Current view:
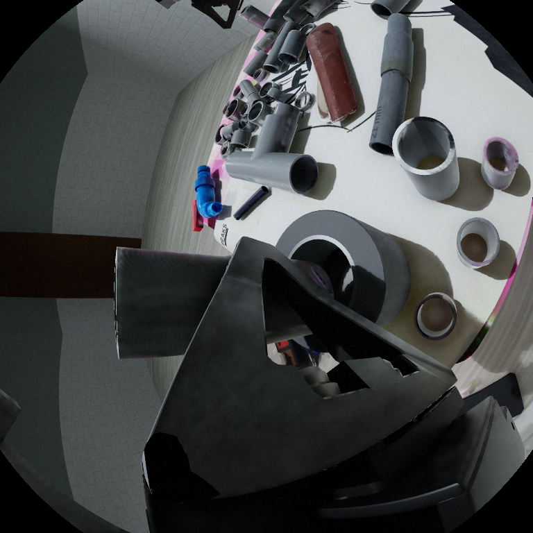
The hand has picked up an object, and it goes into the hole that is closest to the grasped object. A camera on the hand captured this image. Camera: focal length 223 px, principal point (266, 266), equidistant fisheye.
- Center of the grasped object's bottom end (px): (304, 298)
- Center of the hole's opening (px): (315, 281)
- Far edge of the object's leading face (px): (278, 299)
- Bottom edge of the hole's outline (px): (319, 324)
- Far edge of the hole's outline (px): (285, 285)
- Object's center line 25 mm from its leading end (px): (268, 300)
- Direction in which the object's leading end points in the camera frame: [0.76, 0.06, 0.65]
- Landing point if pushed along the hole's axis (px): (307, 297)
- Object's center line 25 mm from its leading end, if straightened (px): (268, 302)
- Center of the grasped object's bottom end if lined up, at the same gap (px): (312, 281)
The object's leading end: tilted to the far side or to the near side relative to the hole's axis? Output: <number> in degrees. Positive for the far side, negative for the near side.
-1
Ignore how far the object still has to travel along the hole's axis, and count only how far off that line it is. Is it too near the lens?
No
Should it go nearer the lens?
Yes
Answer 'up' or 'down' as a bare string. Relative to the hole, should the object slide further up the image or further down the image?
up
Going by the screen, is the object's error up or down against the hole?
The error is down on the screen.
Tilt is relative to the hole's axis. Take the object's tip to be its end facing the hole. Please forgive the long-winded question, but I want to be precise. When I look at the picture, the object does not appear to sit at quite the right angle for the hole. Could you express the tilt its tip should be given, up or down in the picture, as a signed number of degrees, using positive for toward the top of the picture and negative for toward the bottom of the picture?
+2°
